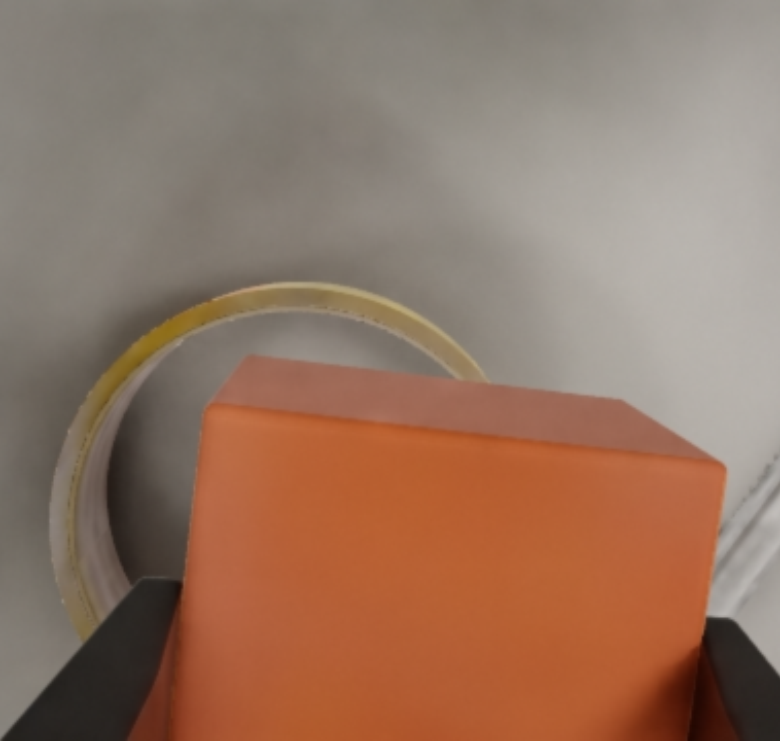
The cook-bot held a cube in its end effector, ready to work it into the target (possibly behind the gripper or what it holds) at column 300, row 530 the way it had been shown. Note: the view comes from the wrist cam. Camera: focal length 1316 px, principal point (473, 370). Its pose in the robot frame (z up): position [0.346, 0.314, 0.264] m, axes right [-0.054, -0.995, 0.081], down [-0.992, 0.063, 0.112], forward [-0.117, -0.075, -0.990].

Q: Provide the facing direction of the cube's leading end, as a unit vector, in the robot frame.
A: [0.00, 0.02, -1.00]

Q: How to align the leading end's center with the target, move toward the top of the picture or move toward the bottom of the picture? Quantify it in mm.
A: 9.6 mm down

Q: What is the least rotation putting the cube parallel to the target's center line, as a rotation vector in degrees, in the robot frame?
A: [-1, 0, 0]

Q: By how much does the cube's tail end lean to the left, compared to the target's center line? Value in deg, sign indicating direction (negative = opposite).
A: -1

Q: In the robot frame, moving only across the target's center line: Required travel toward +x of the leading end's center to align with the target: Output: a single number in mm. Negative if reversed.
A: -8.6

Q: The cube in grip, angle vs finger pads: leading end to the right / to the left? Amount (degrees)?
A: 1° left

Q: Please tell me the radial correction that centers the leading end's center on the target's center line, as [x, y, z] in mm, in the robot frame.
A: [-8.6, 18.3, 0.0]

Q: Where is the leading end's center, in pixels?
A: (412, 572)

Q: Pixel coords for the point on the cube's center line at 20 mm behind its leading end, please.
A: (421, 617)

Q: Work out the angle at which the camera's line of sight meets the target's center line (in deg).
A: 14

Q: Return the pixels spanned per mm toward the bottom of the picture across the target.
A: 5.4

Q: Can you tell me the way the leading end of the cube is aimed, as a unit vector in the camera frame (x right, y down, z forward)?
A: [-0.10, -0.11, 0.99]

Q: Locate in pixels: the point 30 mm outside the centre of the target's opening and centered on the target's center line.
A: (291, 574)

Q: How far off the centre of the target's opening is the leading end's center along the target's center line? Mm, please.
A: Hard to tell when looking along the axis: probably 56 to 81 mm. A side view would help.

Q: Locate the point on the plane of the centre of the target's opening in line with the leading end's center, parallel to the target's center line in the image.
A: (399, 476)

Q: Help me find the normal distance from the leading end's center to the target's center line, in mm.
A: 20.2
